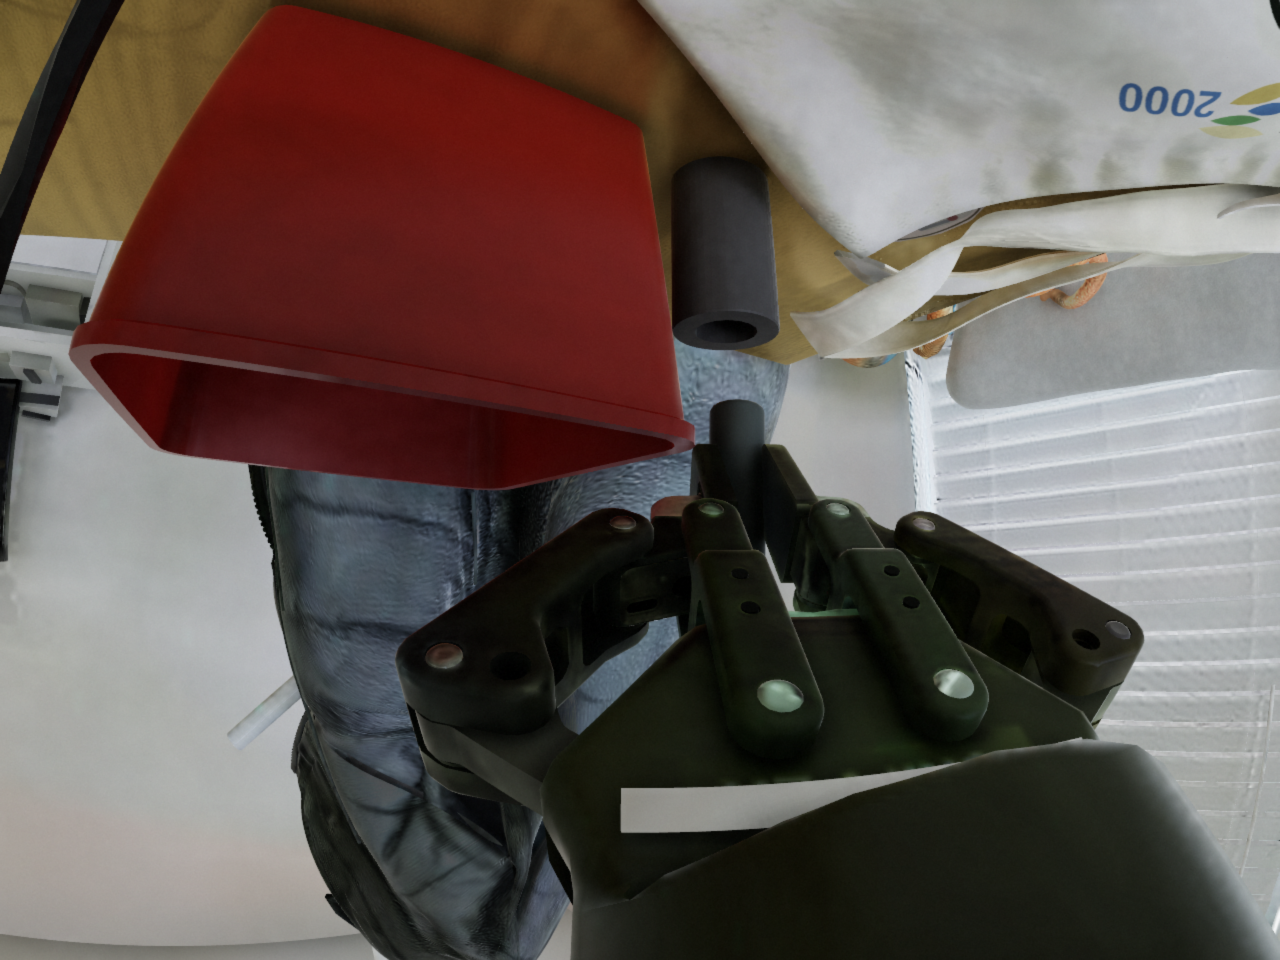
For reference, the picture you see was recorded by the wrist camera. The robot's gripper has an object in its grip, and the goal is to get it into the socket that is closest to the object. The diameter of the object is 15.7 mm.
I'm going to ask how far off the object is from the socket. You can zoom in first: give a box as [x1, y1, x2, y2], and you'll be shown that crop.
[590, 310, 870, 590]
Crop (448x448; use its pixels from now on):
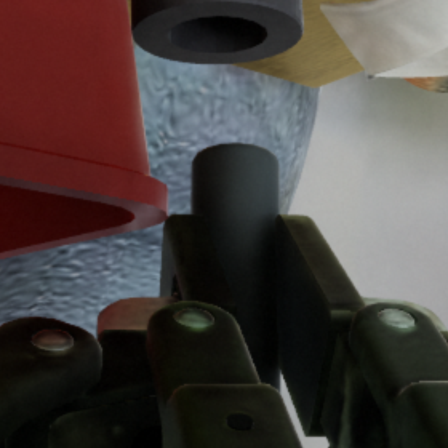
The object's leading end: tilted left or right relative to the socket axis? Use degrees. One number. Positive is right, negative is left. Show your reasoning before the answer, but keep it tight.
Leading end at [235, 155]
20 mm back along its center line: [235, 262]
If it were straight, that would be at [237, 264]
The difference has a component of 1.7 px left
At about 5.65 px/mm, that's 1.7 / 5.65 = 0.3 mm
Its rear end leans asin(0.3 / 20) = 1° that way, so its leading end points right
Final answer: 1
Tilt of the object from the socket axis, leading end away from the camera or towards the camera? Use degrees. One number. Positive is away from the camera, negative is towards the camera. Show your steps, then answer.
If it were straight, the object would be seen about 75° from end-on
It's seen about 69° from end-on
Its rear end leans 75 - 69 = 6° towards the camera, so its leading end points away from the camera
Final answer: 6
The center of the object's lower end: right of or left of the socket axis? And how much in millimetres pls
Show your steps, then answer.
Leading end at [235, 155], socket at [217, 35]
Gap along the axis ≈ 23.5 mm
Pushed straight in, it lands at [231, 35]
Its miss has a component of 14.0 px right
Scale that way ≈ 5.32 px/mm
Offset = 14.0 / 5.32 = 2.6 mm
Final answer: 2.6 mm right
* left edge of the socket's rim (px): [167, 36]
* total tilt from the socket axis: 6°
